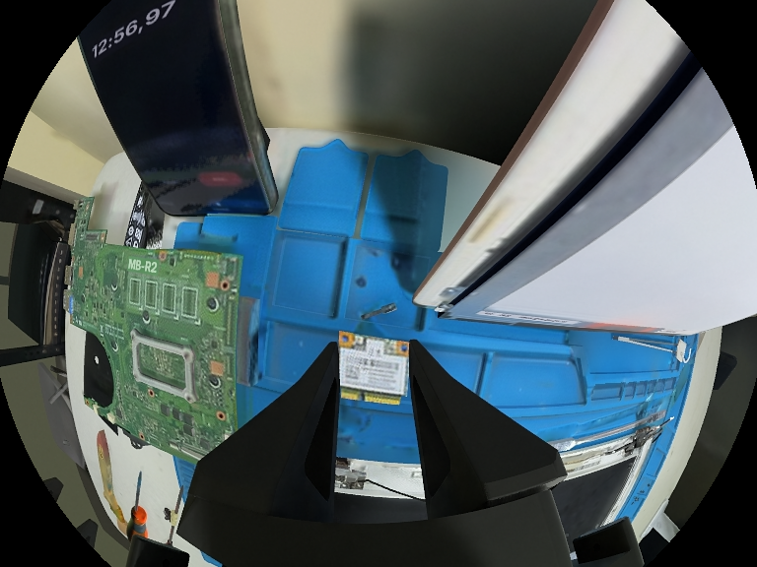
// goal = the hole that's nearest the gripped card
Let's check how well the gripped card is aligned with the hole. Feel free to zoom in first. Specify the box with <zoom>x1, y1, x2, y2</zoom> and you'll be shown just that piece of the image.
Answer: <zoom>180, 217, 530, 567</zoom>
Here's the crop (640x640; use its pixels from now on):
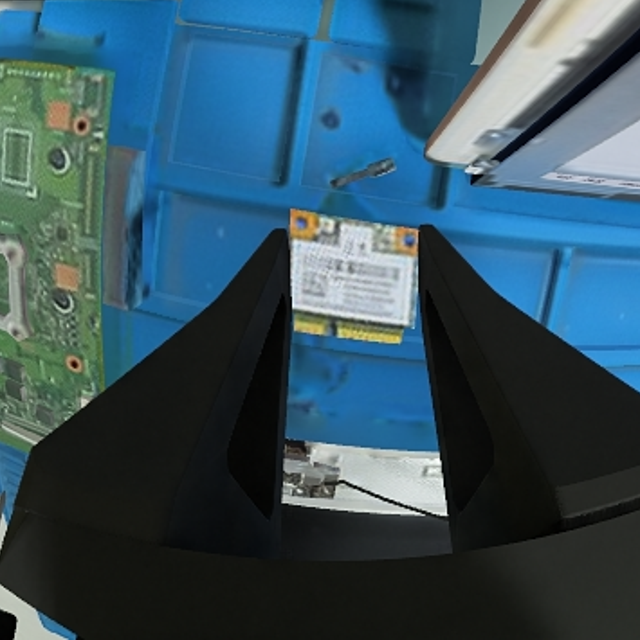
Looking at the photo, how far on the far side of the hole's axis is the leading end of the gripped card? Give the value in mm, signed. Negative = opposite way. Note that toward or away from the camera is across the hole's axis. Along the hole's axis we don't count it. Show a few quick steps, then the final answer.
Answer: Leading end at (351, 276), hole at (352, 281)
Gap along the axis ≈ 9.2 mm
Pushed straight in, it lands at (352, 267)
Its miss has a component of 13.8 px towards the camera
Scale that way ≈ 3.67 px/mm
Offset = 13.8 / 3.67 = 3.8 mm
Answer: -3.8
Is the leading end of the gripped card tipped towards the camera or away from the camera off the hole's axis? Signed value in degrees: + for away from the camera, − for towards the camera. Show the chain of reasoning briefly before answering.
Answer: Leading end at (351, 276)
10 mm back along its center line: (351, 281)
If it were straight, that would be at (351, 288)
The difference has a component of 6.8 px towards the camera
At about 4.29 px/mm, that's 6.8 / 4.29 = 1.6 mm
Its tail end leans asin(1.6 / 10) = 9° that way, so its leading end points away from the camera
Answer: 9
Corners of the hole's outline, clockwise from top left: (159, 190), (559, 248), (537, 350), (149, 295)
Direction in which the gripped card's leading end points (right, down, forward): [-0.01, 0.21, 0.98]
